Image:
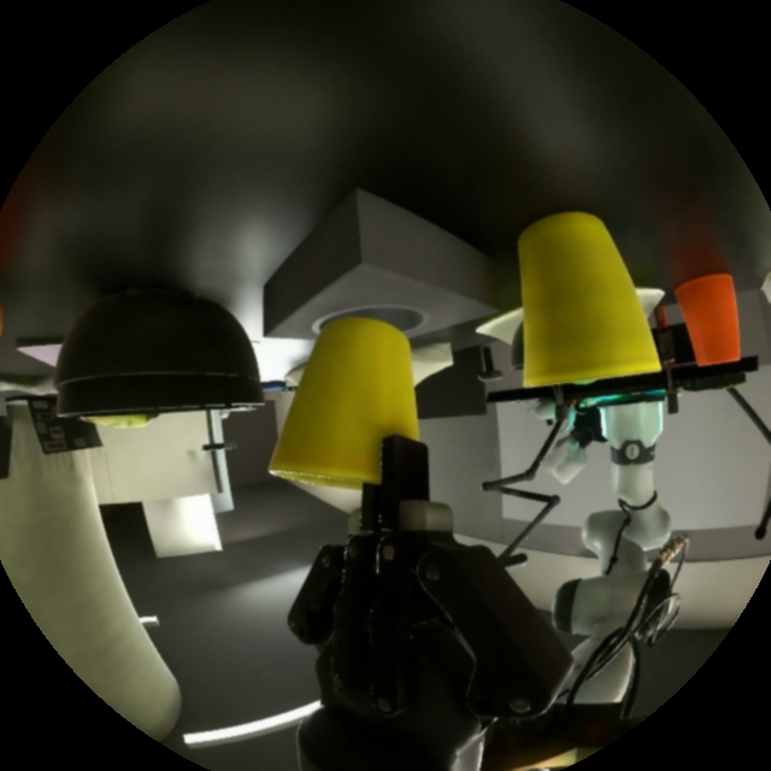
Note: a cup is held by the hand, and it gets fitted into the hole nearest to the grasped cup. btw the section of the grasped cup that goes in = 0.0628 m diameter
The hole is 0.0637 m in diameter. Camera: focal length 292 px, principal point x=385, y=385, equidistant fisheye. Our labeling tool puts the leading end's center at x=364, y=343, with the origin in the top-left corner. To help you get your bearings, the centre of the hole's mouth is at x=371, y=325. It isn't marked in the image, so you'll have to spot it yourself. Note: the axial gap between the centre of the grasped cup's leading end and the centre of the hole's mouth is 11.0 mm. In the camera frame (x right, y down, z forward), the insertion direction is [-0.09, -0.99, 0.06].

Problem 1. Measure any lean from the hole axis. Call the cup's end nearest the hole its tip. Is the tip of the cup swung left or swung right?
It's swung right.

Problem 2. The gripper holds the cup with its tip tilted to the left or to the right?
The tip is tilted to the right.

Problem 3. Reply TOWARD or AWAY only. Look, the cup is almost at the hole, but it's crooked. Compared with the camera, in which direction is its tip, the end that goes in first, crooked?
AWAY

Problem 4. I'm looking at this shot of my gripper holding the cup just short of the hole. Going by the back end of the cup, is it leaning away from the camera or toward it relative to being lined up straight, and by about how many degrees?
Toward the camera, 20°

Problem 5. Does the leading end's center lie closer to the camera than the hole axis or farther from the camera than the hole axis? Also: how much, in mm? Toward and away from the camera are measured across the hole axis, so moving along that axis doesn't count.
Can't tell exactly from this view: somewhere between 9 mm closer and 3 mm farther. A closer look or another angle would help.

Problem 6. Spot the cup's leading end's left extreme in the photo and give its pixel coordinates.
x=320, y=340

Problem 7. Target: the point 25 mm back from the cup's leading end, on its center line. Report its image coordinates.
x=358, y=380

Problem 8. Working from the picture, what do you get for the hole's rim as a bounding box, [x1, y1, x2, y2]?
[319, 307, 423, 337]

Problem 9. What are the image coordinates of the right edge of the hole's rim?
x=423, y=321

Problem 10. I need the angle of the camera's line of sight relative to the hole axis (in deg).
75

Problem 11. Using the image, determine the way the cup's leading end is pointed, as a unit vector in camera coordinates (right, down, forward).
[0.09, -0.91, 0.40]

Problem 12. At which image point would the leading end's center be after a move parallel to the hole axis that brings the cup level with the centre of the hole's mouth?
x=362, y=325

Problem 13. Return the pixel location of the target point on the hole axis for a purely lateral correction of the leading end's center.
x=373, y=342

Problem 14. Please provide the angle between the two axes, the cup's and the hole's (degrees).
23
